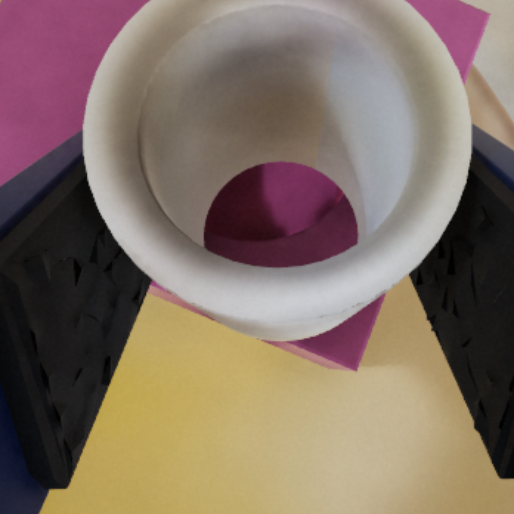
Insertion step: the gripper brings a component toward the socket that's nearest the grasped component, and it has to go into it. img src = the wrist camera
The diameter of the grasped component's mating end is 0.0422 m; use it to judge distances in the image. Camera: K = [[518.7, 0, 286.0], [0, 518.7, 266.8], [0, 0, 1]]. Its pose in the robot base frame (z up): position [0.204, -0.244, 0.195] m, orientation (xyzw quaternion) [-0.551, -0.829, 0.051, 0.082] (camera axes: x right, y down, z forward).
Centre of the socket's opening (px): (252, 135)
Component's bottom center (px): (281, 234)
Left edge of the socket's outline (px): (143, 120)
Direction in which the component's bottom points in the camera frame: [0.00, 0.19, 0.98]
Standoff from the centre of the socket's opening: 3.4 mm
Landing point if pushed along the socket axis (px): (279, 238)

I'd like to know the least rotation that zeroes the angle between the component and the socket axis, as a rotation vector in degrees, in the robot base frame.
[-4, -1, 0]

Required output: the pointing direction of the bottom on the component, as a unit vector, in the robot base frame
[-0.02, 0.07, -1.00]

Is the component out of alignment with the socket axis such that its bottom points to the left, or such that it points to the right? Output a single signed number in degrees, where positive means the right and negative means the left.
4

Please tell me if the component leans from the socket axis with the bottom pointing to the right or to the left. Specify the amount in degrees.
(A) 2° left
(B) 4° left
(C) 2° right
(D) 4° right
D

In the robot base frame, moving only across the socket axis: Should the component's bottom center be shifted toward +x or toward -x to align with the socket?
-x

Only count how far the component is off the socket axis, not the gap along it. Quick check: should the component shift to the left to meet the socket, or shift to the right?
It should shift to the left.

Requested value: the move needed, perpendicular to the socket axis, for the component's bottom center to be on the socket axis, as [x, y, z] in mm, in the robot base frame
[-18.3, -13.9, 0.0]

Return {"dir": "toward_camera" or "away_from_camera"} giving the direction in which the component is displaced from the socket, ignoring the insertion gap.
{"dir": "toward_camera"}

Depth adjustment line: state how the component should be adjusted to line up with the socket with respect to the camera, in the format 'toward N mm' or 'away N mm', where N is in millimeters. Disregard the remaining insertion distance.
away 21.5 mm
